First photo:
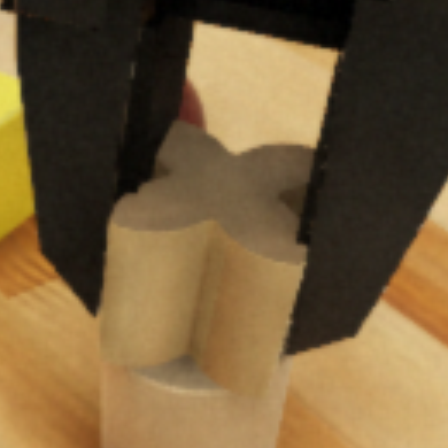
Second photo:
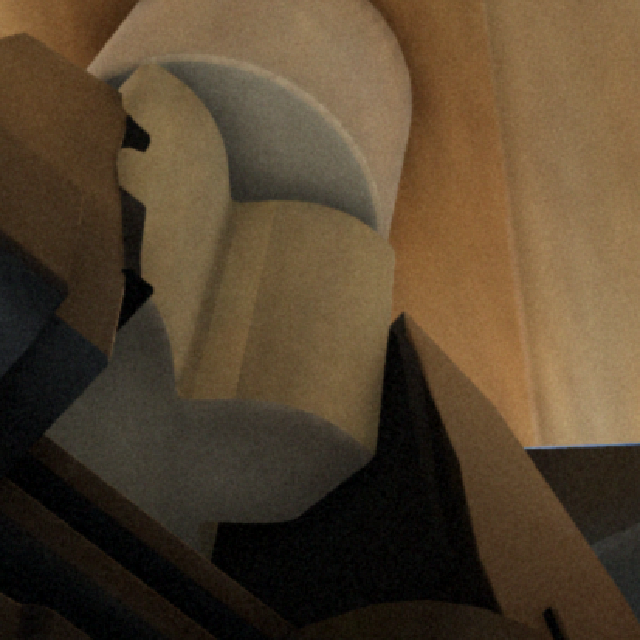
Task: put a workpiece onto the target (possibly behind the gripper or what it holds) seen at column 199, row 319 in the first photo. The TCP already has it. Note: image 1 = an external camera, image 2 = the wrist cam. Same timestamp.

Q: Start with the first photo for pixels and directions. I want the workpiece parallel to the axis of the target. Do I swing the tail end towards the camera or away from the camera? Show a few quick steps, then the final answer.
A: If it were straight, the workpiece would be seen about 46° from end-on
It's seen about 43° from end-on
Its tail end leans 46 - 43 = 3° towards the camera, so its leading end points away from the camera
Answer: away

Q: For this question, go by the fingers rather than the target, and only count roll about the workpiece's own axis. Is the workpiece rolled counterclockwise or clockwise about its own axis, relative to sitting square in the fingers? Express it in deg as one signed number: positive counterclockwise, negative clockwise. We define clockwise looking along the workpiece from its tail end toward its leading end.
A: +2

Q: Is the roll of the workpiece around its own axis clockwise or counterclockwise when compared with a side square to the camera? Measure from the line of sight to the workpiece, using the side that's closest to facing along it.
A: clockwise

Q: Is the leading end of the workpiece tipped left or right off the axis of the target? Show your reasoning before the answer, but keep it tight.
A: Leading end at (198, 320)
20 mm back along its center line: (218, 216)
If it were straight, that would be at (206, 211)
The difference has a component of 11.6 px right
At about 7.63 px/mm, that's 11.6 / 7.63 = 1.5 mm
Its tail end leans asin(1.5 / 20) = 4° that way, so its leading end points left
Answer: left

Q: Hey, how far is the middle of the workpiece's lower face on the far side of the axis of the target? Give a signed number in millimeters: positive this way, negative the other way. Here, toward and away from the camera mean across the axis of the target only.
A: -1.9

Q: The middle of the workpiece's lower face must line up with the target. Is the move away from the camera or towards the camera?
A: away
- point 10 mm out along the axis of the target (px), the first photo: (203, 269)
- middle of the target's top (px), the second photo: (195, 231)
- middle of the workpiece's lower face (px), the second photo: (177, 258)
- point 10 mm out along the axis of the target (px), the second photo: (169, 290)
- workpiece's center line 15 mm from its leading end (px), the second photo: (142, 368)
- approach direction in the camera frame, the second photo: [0.28, -0.42, 0.87]
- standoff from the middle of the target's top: 1.8 mm
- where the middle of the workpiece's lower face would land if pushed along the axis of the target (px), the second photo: (182, 248)
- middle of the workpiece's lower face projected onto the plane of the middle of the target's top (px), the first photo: (197, 328)

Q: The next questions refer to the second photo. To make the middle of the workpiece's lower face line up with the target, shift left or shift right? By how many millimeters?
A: 0.4 mm right
